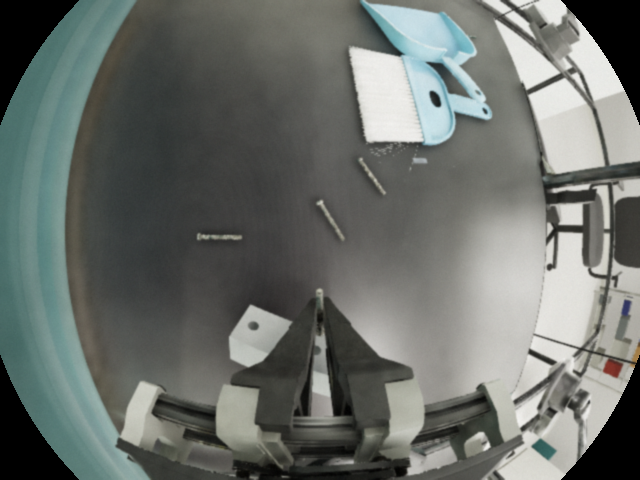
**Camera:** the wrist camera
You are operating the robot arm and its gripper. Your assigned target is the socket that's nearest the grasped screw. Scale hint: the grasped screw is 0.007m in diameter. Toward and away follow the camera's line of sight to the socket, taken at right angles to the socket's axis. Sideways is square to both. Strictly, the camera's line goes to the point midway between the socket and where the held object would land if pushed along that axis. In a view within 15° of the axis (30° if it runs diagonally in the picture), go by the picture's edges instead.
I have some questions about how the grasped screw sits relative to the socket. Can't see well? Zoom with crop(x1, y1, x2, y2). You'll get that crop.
crop(270, 290, 370, 390)
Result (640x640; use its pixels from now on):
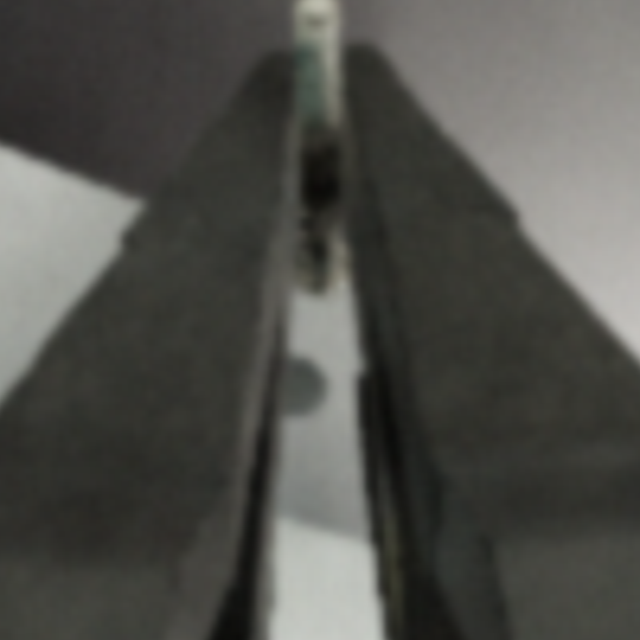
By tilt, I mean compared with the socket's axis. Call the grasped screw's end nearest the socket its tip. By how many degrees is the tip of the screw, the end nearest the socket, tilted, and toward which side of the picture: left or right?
14° to the right
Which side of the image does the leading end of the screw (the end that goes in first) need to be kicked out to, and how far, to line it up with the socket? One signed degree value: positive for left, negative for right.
14°
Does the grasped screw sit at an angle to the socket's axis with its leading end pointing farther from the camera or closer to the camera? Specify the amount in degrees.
Farther, 7 deg
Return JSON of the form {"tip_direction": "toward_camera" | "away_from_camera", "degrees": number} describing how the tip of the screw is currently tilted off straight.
{"tip_direction": "away_from_camera", "degrees": 7}
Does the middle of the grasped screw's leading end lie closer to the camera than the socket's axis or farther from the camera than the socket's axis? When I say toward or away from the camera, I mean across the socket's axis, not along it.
Farther
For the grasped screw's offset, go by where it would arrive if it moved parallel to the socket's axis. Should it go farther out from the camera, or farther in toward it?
Farther in toward the camera, 3.9 mm.
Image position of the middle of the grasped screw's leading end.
x=322, y=278
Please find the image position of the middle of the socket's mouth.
x=293, y=385
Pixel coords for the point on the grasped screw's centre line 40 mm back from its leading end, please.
x=317, y=23
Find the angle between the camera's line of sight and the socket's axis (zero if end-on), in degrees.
34 deg
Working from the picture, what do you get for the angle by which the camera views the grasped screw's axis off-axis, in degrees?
34 deg
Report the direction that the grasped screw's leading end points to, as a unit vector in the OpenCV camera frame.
[0.01, 0.84, 0.55]
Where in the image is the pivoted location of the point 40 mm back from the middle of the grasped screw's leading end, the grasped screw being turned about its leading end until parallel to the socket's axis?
x=437, y=22
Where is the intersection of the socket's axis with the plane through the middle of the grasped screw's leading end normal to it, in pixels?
x=328, y=312
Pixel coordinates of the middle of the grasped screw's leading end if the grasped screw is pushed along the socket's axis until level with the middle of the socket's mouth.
x=287, y=352
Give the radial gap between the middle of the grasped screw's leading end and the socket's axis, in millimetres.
4.5 mm
